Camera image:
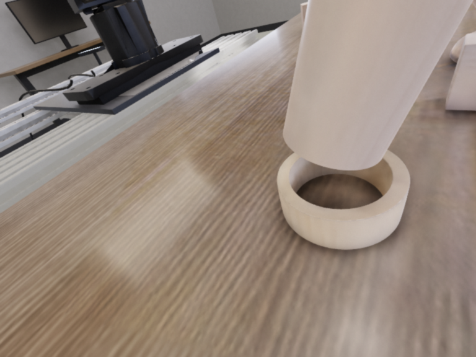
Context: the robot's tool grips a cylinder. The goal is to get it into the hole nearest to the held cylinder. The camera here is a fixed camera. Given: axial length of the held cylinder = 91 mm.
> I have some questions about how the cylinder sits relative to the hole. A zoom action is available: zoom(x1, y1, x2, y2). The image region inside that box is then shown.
zoom(190, 0, 470, 280)
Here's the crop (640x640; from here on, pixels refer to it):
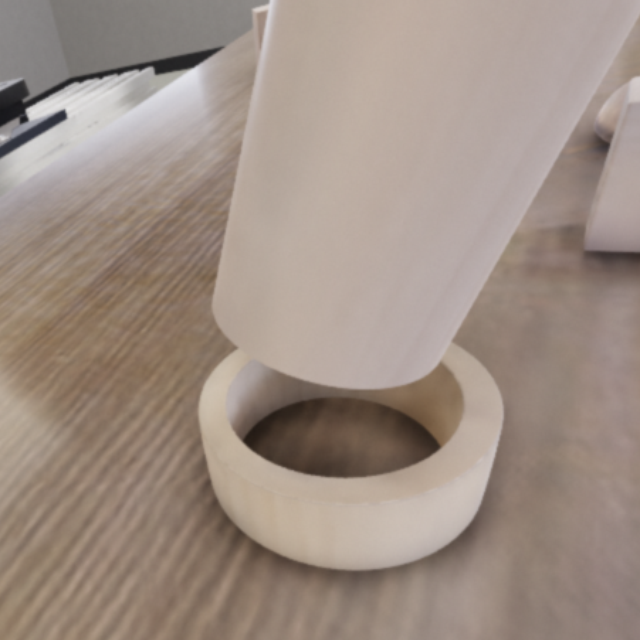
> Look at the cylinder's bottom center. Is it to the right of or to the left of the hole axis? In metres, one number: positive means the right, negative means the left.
-0.002
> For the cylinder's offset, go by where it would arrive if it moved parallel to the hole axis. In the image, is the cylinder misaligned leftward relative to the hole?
Yes
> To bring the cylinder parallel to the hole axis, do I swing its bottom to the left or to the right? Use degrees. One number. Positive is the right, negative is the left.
17.0
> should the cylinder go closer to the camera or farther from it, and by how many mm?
closer to the camera, 1 mm
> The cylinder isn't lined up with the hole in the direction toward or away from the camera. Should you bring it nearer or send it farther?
Nearer
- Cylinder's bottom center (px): [322, 317]
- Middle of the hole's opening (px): [335, 394]
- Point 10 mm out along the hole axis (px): [336, 340]
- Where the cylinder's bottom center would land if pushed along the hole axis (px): [323, 391]
